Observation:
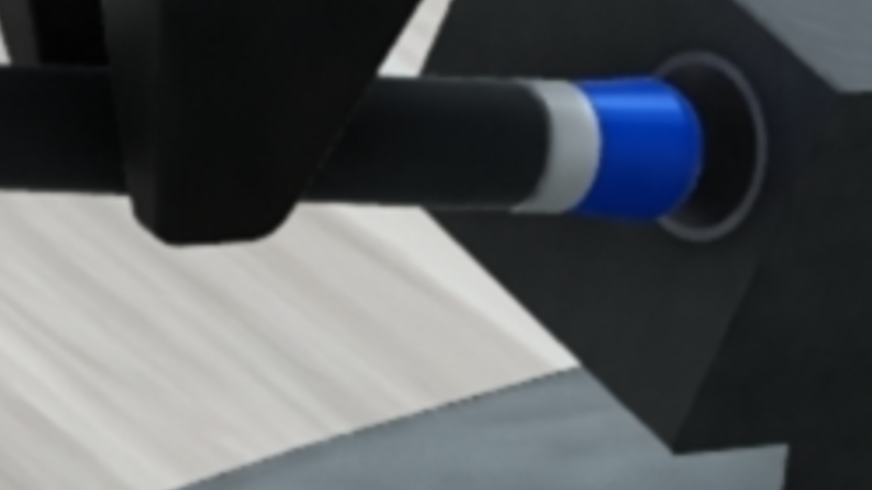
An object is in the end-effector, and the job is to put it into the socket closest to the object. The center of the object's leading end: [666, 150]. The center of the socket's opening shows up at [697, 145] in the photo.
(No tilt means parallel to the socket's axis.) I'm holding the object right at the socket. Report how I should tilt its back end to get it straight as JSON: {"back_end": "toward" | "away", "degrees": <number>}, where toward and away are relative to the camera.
{"back_end": "toward", "degrees": 5}
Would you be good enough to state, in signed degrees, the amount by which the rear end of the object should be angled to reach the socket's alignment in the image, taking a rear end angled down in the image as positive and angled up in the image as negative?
+3°
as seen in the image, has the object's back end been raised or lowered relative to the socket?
it's been raised.
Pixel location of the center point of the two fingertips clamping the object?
[136, 196]
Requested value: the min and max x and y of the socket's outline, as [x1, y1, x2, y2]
[638, 63, 757, 229]
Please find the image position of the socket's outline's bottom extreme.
[699, 229]
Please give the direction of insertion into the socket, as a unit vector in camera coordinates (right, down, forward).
[0.61, -0.02, 0.79]
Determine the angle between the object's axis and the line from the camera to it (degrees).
50°
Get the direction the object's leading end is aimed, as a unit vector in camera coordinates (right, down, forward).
[0.67, 0.03, 0.74]
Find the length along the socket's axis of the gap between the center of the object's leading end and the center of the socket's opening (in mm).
4.4 mm
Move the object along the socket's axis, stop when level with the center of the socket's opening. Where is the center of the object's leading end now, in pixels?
[703, 149]
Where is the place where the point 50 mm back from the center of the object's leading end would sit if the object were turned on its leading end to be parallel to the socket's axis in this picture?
[192, 164]
